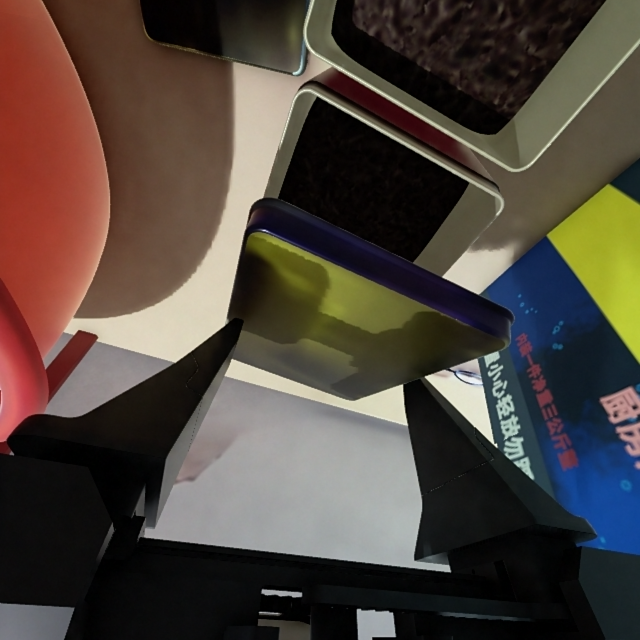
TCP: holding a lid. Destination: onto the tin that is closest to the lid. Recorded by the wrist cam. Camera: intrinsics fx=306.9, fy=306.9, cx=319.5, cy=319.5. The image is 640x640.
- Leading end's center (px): (328, 330)
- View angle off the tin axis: 33.7°
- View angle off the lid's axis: 63.4°
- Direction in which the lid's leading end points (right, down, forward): [0.24, -0.85, 0.47]
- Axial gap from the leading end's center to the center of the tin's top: 24.1 mm
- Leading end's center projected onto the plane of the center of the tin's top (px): (333, 299)
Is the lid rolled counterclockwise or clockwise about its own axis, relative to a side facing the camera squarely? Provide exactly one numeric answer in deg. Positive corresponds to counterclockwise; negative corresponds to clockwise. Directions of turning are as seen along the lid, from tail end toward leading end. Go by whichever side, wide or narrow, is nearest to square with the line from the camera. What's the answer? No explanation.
-15.2
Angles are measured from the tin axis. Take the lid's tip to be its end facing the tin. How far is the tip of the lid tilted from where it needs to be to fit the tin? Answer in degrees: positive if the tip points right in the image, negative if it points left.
+3.9°
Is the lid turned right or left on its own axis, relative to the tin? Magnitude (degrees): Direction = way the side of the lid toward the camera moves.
Right, 0.7°
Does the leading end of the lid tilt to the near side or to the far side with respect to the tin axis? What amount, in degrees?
Near side, 18.2°
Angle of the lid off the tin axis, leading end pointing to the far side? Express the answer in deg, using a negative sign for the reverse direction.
-18.2
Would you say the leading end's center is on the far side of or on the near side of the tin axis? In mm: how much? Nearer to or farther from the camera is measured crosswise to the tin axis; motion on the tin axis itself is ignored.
Far side, 18.7 mm
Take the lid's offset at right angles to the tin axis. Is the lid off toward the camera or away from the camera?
away from the camera
